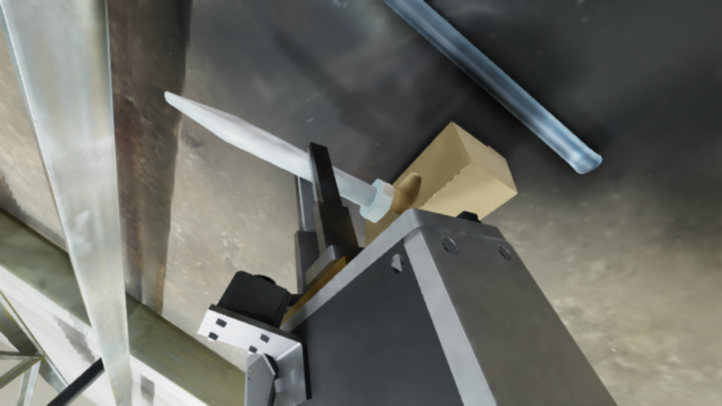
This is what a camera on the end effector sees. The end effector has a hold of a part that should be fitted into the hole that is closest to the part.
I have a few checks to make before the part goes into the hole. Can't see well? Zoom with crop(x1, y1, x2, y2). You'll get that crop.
crop(210, 50, 500, 340)
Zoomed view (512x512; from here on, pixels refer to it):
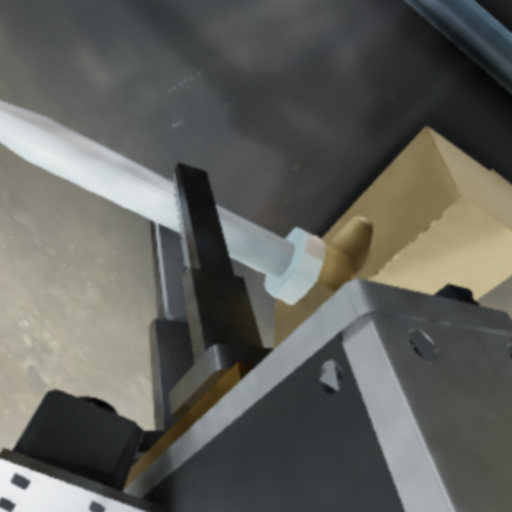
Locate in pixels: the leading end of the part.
(306, 271)
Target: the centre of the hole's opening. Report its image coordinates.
(343, 254)
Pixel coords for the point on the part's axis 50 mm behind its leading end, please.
(207, 222)
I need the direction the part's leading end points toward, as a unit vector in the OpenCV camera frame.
[0.85, 0.41, 0.33]
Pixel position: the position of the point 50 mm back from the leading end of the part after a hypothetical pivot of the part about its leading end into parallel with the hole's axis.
(208, 220)
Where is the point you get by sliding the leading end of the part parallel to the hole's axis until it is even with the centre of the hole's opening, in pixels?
(327, 283)
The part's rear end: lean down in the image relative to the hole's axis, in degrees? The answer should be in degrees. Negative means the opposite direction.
1
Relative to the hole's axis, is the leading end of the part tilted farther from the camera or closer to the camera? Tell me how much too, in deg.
farther, 1°
